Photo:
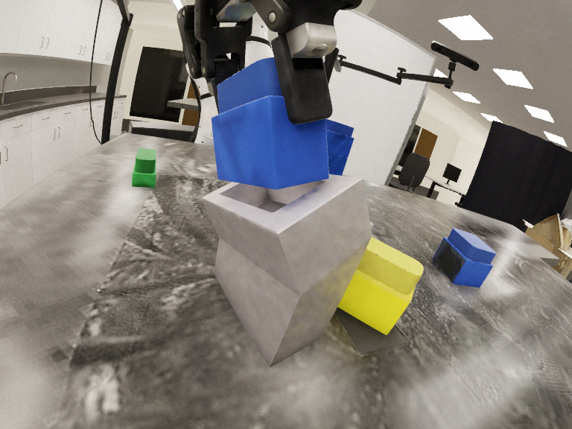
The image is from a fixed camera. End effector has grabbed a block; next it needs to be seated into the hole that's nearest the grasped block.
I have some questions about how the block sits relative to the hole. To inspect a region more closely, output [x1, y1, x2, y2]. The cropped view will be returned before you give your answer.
[200, 40, 440, 280]
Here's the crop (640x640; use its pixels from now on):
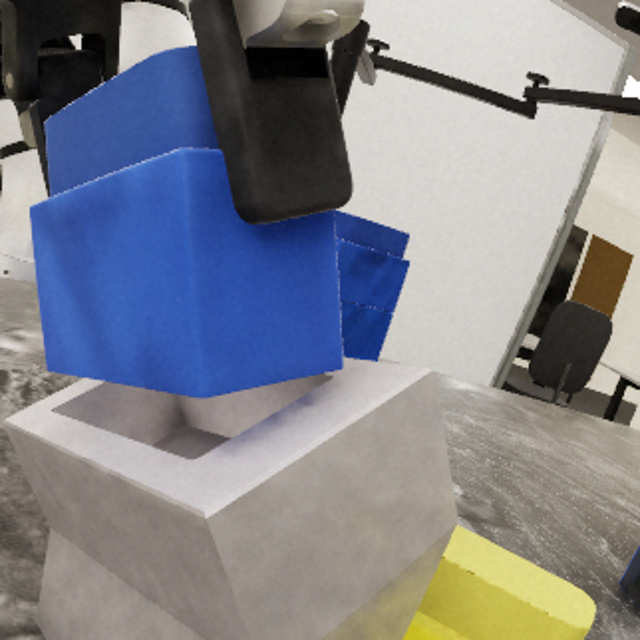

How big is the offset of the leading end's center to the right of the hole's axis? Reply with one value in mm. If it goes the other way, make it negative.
2.5

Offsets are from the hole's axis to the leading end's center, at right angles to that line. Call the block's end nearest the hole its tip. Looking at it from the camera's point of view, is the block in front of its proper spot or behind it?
front

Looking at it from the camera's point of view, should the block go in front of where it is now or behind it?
behind

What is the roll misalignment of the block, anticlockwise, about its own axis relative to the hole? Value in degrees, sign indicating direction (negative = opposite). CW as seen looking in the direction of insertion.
2

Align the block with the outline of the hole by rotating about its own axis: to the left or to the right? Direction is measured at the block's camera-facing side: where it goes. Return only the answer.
Left

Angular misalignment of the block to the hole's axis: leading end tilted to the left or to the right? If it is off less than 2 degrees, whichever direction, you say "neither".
Left

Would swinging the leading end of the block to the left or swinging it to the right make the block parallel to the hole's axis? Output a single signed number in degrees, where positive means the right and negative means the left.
14

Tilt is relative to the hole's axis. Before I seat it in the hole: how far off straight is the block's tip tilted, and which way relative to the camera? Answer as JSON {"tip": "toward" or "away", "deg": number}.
{"tip": "toward", "deg": 7}

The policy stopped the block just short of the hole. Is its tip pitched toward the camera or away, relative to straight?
Its tip is pitched toward the camera.
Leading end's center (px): (176, 368)
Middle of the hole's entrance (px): (173, 394)
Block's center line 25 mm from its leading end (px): (165, 243)
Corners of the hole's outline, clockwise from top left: (49, 410), (160, 353), (336, 376), (193, 461)
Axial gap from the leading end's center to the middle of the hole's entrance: 6.7 mm
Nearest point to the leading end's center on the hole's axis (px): (162, 365)
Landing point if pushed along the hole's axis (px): (187, 398)
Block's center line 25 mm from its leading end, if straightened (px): (136, 250)
